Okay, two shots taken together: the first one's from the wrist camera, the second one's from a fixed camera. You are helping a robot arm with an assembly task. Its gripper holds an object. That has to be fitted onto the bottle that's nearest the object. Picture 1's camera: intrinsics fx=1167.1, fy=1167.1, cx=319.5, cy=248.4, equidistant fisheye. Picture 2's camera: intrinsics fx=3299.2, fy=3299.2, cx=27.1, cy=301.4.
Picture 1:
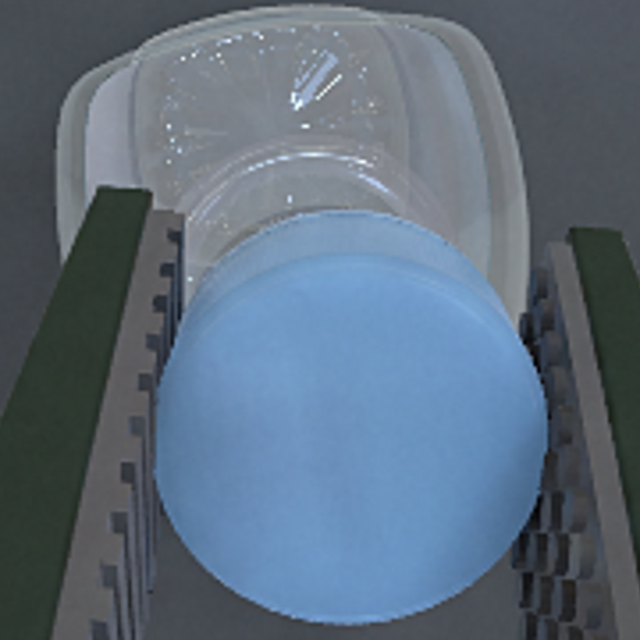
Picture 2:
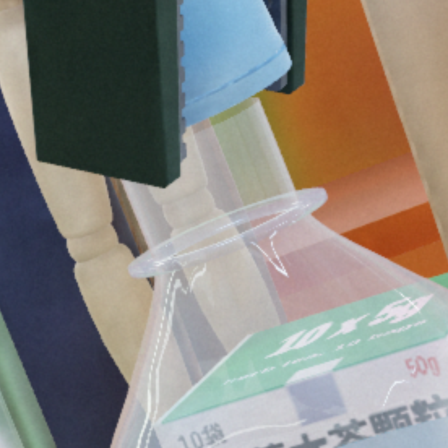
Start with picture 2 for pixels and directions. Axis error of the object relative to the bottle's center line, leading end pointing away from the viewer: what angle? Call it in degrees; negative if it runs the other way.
3
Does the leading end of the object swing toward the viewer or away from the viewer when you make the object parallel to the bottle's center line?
toward
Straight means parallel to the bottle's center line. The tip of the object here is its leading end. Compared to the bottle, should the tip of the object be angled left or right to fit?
Left.
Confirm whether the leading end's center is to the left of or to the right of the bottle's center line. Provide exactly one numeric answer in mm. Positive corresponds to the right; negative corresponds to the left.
4
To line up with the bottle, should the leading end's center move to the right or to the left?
left
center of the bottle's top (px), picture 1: [310, 291]
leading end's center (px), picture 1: [344, 378]
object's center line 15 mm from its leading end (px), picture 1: [349, 437]
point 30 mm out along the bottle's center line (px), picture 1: [333, 384]
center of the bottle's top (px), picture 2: [225, 227]
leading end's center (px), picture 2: [201, 104]
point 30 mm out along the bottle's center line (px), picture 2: [154, 52]
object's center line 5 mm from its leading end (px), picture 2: [188, 76]
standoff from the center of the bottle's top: 20 mm
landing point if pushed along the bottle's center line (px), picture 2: [246, 219]
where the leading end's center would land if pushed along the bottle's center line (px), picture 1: [327, 320]
